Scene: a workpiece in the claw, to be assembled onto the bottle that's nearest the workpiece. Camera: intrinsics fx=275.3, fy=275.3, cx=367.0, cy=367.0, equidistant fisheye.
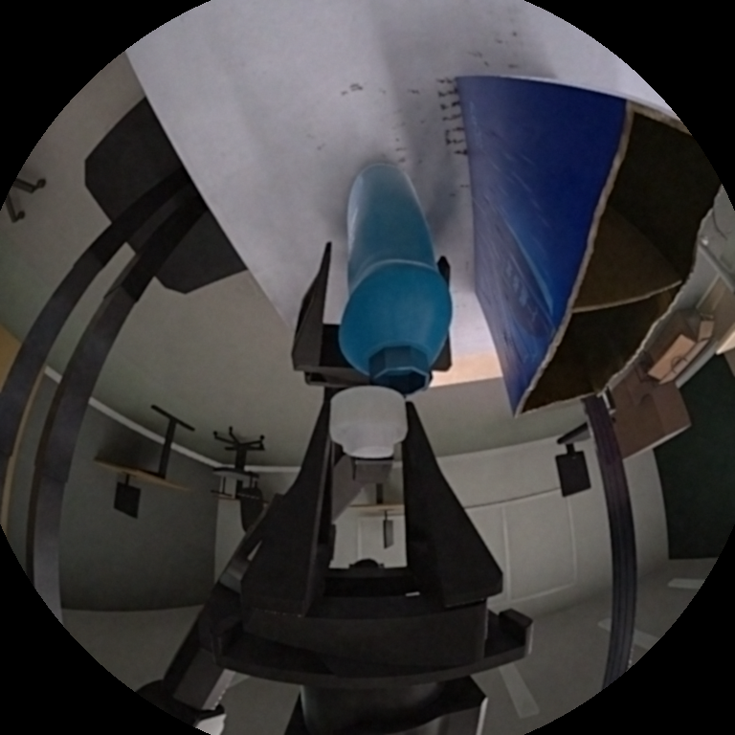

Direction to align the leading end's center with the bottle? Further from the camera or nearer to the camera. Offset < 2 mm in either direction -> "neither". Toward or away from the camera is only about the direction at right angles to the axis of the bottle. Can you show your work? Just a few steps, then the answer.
Leading end at (368, 404), bottle at (399, 383)
Gap along the axis ≈ 6.3 mm
Pushed straight on, it lands at (367, 391)
Its miss has a component of 6.6 px further from the camera
Scale that way ≈ 1.1 px/mm
Offset = 6.6 / 1.1 = 6.0 mm
So: Nearer
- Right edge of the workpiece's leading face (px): (405, 403)
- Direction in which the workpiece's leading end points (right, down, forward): [-0.01, -0.83, 0.56]
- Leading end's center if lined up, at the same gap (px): (400, 397)
